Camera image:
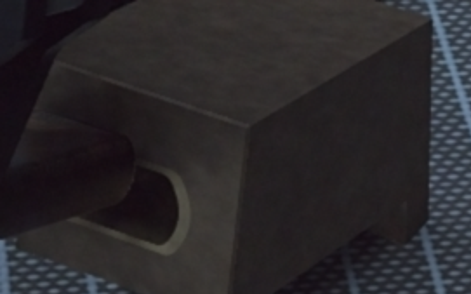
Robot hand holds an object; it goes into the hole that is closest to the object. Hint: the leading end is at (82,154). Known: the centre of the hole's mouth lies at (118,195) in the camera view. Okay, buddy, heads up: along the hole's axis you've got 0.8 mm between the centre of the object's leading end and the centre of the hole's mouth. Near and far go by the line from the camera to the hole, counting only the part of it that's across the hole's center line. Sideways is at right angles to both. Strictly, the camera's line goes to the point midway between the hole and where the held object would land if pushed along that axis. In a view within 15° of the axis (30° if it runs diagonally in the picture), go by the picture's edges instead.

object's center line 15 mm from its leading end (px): (30,170)
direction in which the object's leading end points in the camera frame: [0.30, -0.20, 0.93]
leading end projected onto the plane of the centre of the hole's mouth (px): (85,152)
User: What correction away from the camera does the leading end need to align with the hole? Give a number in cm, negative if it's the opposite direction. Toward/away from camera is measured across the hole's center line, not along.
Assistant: -0.12
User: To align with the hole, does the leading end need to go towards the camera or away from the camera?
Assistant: towards
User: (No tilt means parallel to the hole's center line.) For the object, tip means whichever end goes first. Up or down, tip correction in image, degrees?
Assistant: Up 5°
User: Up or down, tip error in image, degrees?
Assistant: Down 5°
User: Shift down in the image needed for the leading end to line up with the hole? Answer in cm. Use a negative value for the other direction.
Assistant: +0.71
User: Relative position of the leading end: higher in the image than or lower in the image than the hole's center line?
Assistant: higher
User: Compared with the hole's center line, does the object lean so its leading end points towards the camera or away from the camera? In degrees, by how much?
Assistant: away, 11°
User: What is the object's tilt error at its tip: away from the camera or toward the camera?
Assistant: The tip is off by 11° away from the camera.
